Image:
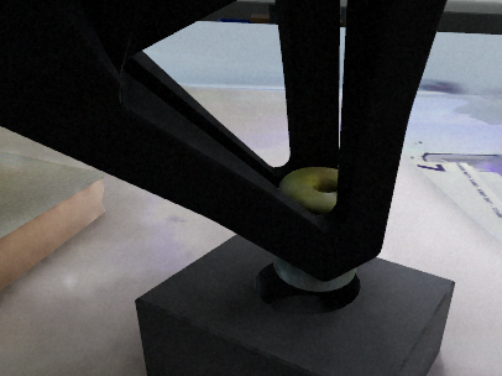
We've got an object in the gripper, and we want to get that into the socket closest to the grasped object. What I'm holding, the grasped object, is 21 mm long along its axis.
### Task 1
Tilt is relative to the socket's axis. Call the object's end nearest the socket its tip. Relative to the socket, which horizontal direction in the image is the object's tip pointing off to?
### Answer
Left
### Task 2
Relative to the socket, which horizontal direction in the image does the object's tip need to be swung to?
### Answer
Right
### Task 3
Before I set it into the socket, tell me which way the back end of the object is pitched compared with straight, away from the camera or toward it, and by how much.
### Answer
Toward the camera by 5°
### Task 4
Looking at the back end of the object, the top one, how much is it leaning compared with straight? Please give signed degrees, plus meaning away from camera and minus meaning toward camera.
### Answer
-5°
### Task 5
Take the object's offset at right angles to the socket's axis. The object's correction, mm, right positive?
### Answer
-1 mm
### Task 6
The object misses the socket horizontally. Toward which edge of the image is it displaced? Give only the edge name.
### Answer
right
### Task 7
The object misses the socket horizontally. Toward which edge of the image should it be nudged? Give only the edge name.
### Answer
left
